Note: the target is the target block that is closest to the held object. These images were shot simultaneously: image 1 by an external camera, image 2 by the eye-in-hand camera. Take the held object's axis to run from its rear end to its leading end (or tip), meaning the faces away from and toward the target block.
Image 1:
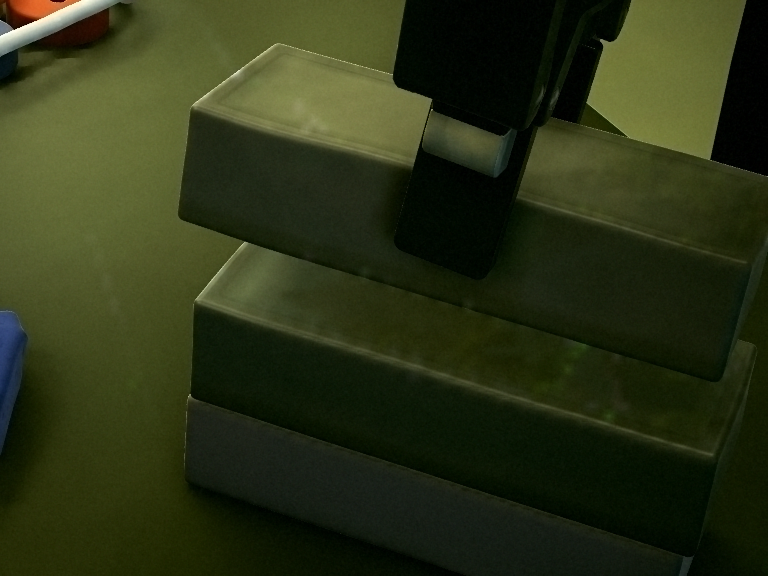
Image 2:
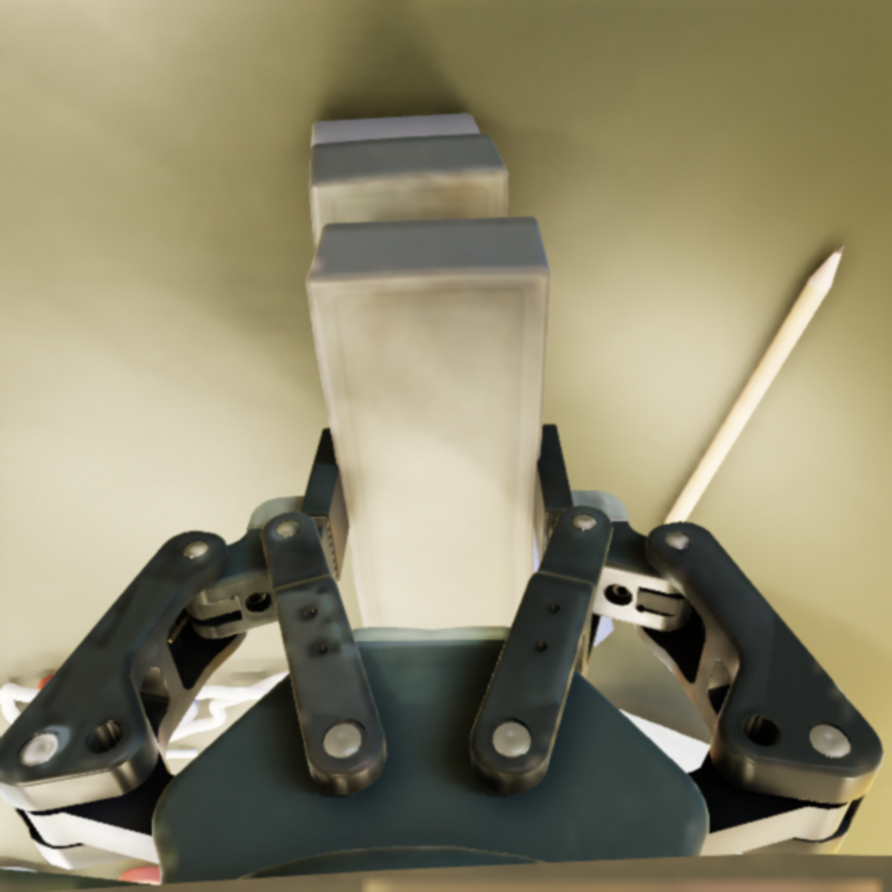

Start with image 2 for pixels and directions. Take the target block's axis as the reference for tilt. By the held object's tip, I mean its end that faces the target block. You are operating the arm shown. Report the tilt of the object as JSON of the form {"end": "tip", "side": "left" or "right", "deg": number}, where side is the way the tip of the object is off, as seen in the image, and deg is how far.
{"end": "tip", "side": "right", "deg": 6}
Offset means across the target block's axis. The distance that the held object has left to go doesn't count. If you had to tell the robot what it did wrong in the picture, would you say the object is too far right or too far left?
I'd say it's too far right.
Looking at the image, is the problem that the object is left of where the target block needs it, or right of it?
It's right of it.
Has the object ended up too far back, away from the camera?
Yes
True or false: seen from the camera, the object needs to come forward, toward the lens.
True
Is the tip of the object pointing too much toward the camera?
No
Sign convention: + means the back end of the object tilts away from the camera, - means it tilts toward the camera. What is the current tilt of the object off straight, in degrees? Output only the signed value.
-2
